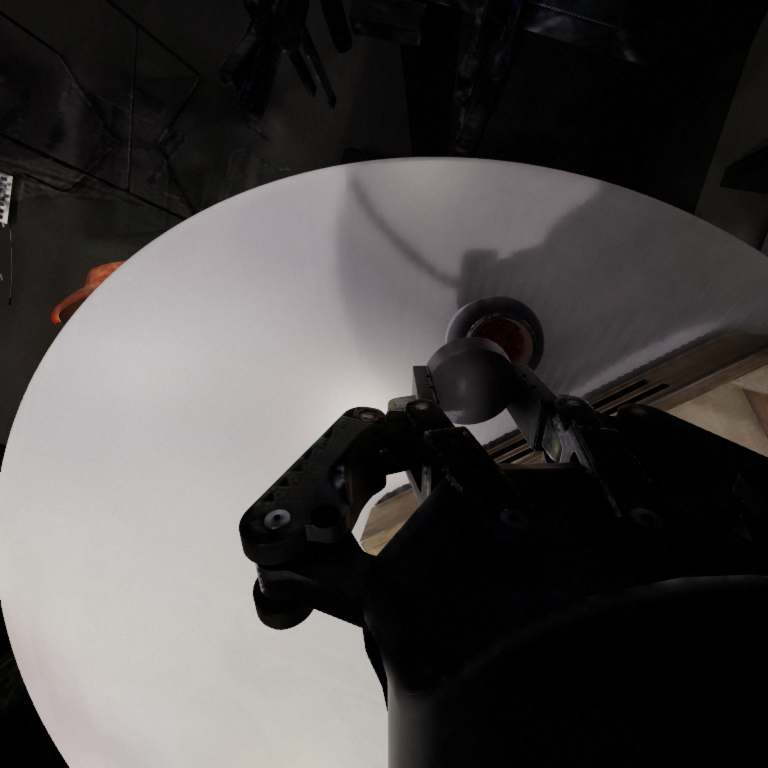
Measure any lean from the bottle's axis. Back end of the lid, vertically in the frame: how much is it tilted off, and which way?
21.6°, down

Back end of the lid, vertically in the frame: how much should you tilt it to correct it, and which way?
21.6°, up

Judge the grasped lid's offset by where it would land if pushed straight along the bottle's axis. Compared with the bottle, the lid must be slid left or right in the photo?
Right

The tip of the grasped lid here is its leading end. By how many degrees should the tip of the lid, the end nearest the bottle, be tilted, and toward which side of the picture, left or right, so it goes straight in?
8.4° to the right

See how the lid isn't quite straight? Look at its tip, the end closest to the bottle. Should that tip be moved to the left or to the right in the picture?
Right

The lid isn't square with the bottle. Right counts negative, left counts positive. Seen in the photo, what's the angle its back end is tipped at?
-8.4°

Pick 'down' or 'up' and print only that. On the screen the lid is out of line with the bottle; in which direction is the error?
down
